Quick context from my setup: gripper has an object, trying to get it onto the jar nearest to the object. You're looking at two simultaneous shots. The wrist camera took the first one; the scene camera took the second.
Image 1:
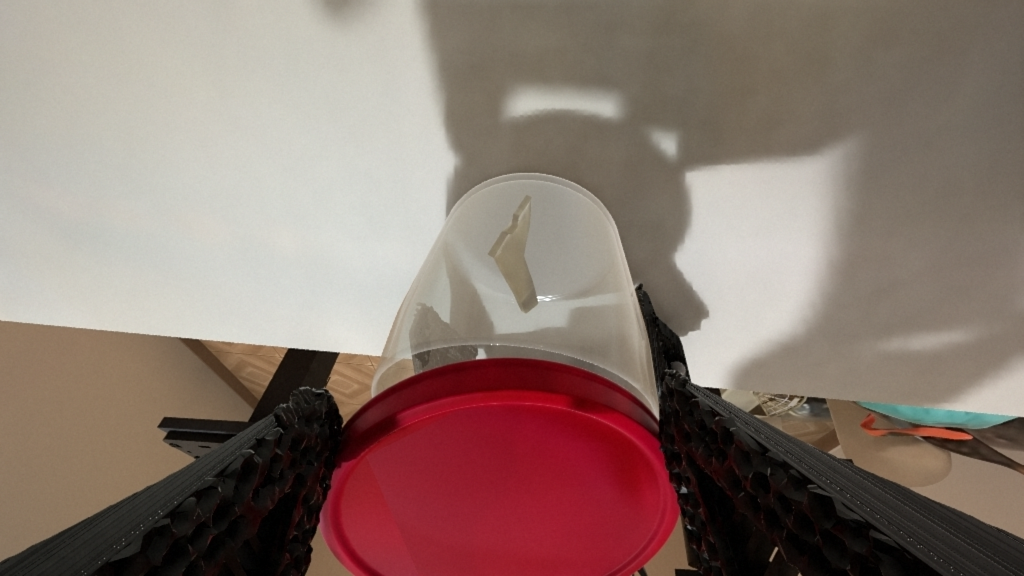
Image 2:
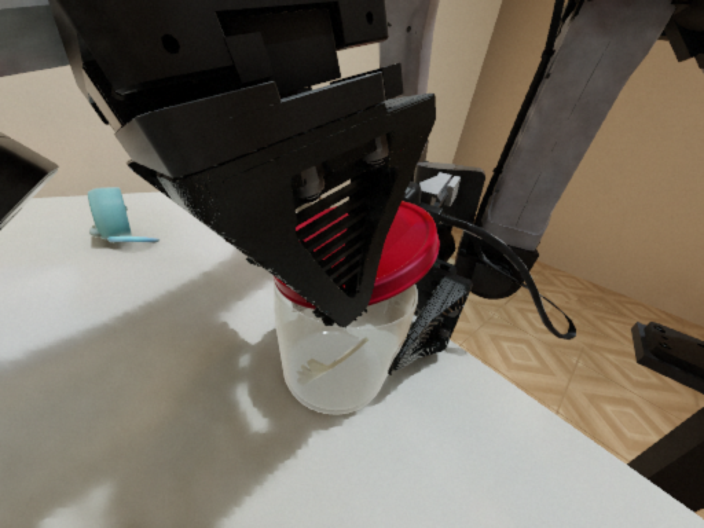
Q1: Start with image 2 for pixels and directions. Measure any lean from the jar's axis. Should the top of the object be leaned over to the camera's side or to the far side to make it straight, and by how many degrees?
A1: To the far side, 9 degrees.

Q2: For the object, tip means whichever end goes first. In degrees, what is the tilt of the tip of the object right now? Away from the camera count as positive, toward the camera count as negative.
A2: +9°

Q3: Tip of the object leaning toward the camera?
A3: No

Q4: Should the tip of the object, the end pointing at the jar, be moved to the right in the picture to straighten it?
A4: No
